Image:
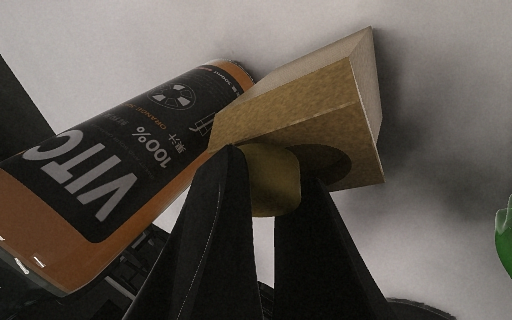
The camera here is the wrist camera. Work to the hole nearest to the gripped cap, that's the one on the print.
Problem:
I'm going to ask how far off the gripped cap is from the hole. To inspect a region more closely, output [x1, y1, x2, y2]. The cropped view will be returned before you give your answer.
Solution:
[150, 10, 440, 300]
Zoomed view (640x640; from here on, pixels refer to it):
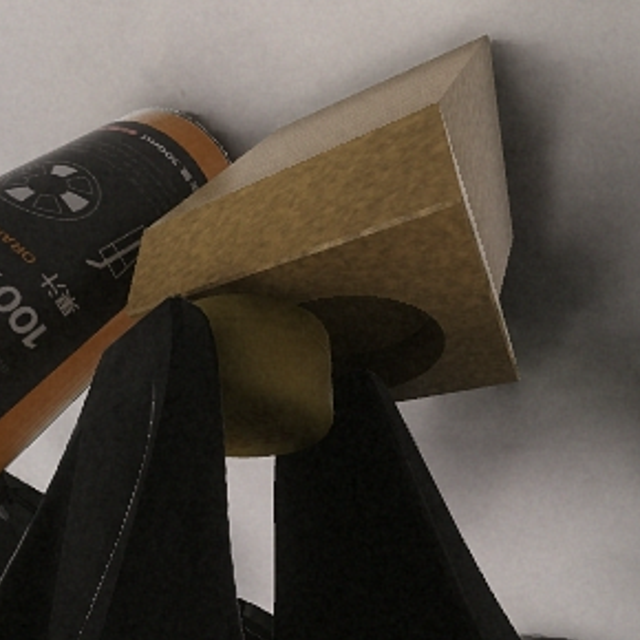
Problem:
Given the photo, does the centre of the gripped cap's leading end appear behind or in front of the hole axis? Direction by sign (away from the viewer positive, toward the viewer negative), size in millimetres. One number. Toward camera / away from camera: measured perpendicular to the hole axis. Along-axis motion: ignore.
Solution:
-4
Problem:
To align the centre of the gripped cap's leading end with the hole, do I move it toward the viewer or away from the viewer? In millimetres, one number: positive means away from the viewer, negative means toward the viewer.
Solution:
4
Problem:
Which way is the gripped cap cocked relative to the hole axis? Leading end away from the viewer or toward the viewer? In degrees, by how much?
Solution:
1° toward
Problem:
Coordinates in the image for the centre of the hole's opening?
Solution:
(344, 352)
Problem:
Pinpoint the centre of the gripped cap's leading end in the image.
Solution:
(241, 345)
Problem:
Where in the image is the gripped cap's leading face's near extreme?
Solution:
(233, 293)
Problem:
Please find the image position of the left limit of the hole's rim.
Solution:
(250, 351)
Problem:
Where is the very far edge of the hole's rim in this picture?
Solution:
(337, 394)
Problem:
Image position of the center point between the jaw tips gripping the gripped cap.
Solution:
(247, 376)
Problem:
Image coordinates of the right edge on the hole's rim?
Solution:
(442, 353)
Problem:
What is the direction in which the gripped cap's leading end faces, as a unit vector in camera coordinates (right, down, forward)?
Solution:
[0.02, -0.84, 0.54]
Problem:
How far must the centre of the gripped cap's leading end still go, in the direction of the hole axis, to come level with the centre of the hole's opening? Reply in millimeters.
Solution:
1 mm
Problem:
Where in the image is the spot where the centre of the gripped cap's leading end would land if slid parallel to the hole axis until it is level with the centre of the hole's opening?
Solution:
(242, 340)
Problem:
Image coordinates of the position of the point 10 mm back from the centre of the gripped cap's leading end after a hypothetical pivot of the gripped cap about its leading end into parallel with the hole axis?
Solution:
(238, 395)
